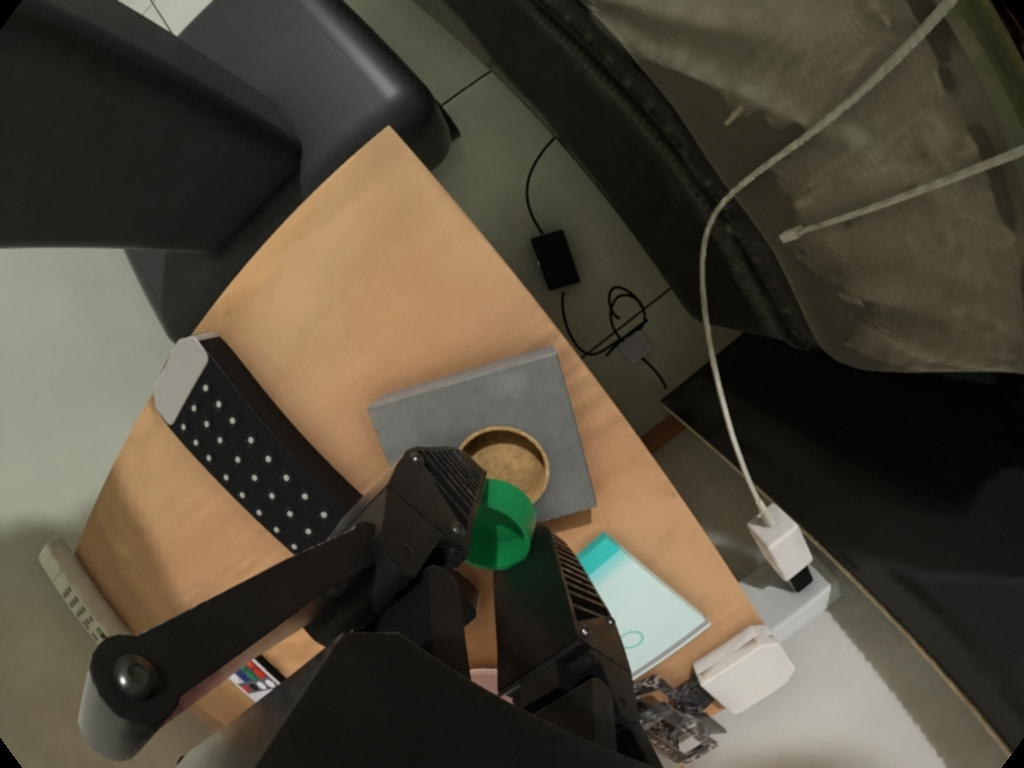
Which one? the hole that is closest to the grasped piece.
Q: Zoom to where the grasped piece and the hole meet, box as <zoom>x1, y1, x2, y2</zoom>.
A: <zoom>340, 370, 560, 590</zoom>
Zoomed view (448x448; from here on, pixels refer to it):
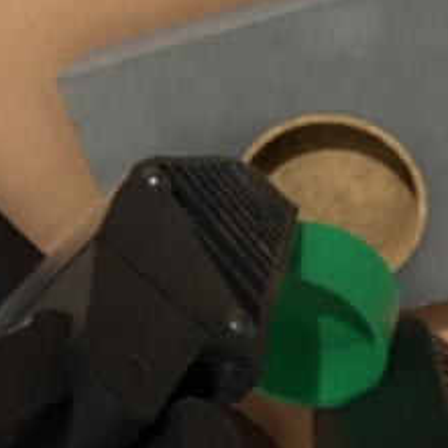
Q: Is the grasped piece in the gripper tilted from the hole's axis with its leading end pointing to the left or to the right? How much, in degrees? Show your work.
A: Leading end at [315, 287]
10 mm back along its center line: [301, 323]
If it were straight, that would be at [311, 316]
The difference has a component of 8.9 px to the left
At about 6.05 px/mm, that's 8.9 / 6.05 = 1.5 mm
Its back end leans asin(1.5 / 10) = 9° that way, so its leading end points to the right
Answer: 9 deg right
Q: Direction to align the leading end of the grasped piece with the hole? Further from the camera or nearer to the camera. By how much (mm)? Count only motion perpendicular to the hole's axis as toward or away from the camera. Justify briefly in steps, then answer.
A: Leading end at [315, 287], hole at [327, 207]
Gap along the axis ≈ 7.5 mm
Pushed straight in, it lands at [317, 267]
Its miss has a component of 60.4 px further from the camera
Scale that way ≈ 4.94 px/mm
Offset = 60.4 / 4.94 = 12.2 mm
Answer: 12.2 mm nearer
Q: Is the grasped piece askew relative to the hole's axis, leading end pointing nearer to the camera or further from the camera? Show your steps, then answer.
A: Leading end at [315, 287]
10 mm back along its center line: [301, 323]
If it were straight, that would be at [311, 316]
The difference has a component of 9.1 px further from the camera
At about 5.06 px/mm, that's 9.1 / 5.06 = 1.8 mm
Its back end leans asin(1.8 / 10) = 10° that way, so its leading end points nearer to the camera
Answer: nearer
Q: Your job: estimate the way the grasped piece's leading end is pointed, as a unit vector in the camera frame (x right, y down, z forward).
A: [0.19, -0.36, 0.91]
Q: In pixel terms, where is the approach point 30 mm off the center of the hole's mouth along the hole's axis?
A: [317, 290]
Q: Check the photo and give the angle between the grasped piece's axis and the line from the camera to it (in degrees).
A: 41
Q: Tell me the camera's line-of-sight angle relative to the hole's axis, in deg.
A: 24
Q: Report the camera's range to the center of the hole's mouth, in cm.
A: 15.6 cm
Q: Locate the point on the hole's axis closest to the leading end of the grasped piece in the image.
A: [325, 225]
